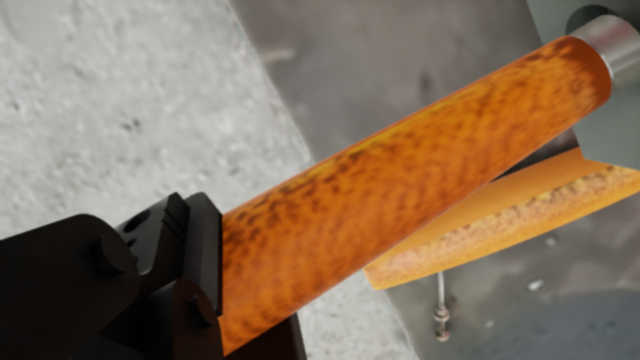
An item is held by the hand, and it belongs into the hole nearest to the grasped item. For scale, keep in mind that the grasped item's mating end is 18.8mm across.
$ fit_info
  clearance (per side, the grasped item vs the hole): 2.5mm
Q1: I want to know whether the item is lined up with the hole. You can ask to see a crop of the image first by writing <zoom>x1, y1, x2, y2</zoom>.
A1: <zoom>320, 0, 640, 320</zoom>
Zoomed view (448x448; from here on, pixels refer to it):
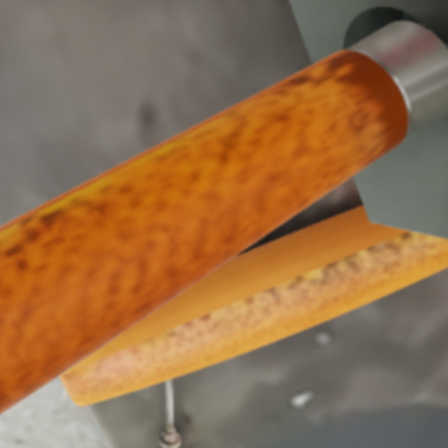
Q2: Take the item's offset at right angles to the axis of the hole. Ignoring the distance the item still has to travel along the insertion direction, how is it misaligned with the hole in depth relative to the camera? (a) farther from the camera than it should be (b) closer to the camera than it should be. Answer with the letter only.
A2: b
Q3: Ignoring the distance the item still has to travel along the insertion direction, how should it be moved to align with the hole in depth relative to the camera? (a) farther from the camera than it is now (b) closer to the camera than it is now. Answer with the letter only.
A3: a
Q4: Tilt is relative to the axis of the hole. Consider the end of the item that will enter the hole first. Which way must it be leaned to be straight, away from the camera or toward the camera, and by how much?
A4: Away from the camera, 6°
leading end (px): [424, 64]
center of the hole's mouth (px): [393, 68]
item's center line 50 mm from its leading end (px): [161, 220]
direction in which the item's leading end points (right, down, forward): [0.86, -0.51, -0.04]
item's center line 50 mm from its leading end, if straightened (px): [169, 216]
